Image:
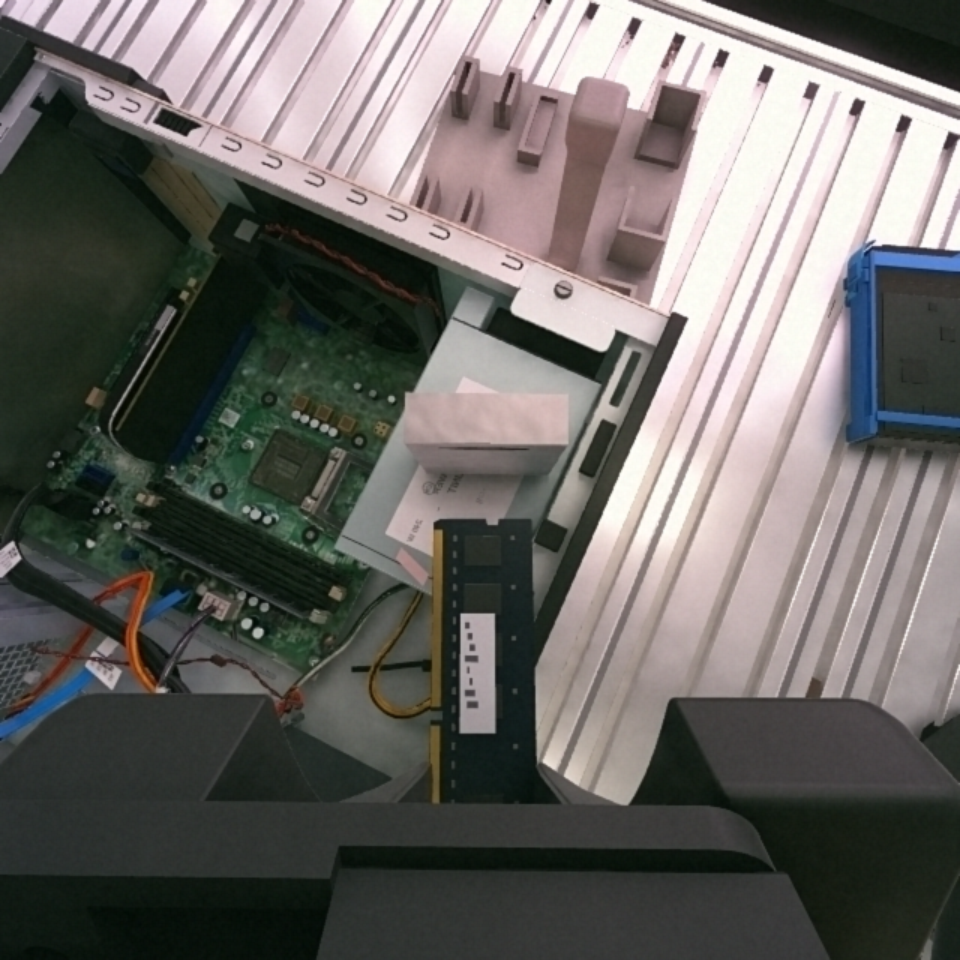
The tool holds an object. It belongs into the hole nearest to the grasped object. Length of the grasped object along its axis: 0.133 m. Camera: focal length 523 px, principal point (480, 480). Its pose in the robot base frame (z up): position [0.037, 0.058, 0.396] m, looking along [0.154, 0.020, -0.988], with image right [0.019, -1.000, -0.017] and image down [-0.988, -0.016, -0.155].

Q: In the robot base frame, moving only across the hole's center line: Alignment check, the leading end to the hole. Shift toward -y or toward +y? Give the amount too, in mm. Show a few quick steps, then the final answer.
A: Move to the right ≈ 0.0 mm, along [0.00, -1.00, -0.01]
Move further from the camera ≈ 14.8 mm, along [0.00, 0.01, -1.00]
y: 0.0 × -1.0 + 14.8 × 0.01 = 0.1 mm
Answer: +y, 0.1 mm

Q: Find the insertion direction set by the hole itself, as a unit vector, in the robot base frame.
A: [1.00, 0.00, 0.00]

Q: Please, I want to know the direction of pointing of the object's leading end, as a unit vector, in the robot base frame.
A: [1.00, 0.02, -0.05]

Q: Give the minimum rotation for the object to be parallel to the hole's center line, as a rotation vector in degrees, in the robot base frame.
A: [0, -3, -1]

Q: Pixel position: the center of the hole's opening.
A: (483, 448)

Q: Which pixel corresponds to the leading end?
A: (482, 518)

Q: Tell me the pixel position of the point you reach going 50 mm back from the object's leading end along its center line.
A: (482, 691)

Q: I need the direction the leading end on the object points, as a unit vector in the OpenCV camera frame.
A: [0.00, -0.98, 0.20]

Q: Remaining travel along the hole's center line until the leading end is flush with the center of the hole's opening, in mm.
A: 25.3 mm

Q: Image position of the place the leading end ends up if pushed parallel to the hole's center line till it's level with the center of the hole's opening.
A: (484, 438)
